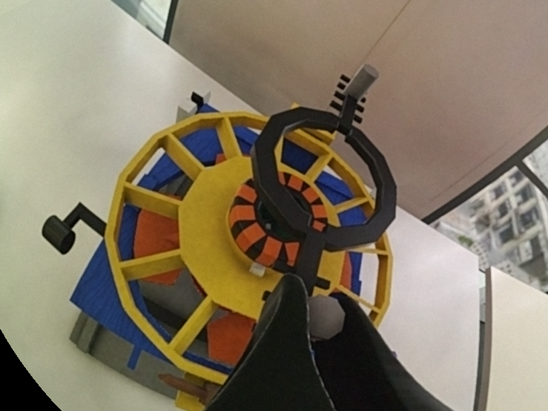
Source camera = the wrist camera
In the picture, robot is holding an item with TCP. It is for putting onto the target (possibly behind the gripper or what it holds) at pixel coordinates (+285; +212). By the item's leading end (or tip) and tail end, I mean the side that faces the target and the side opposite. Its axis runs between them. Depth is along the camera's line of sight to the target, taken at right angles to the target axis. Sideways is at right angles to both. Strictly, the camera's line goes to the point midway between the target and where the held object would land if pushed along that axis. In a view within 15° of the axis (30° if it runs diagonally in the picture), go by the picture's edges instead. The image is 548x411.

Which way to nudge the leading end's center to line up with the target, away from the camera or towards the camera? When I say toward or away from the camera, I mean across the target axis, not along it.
Towards
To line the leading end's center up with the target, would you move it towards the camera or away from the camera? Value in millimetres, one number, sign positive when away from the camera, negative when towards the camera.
-12.8
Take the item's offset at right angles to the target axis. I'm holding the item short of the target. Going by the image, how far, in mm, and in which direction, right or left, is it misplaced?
3.8 mm, right
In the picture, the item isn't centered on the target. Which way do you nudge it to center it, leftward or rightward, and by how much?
Leftward, 3.8 mm
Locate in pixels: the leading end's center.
(327, 175)
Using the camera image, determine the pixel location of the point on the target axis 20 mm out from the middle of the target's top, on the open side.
(298, 197)
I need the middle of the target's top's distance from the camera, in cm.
17.2 cm
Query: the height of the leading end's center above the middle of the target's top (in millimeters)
35.9 mm
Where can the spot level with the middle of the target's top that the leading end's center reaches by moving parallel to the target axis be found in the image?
(300, 204)
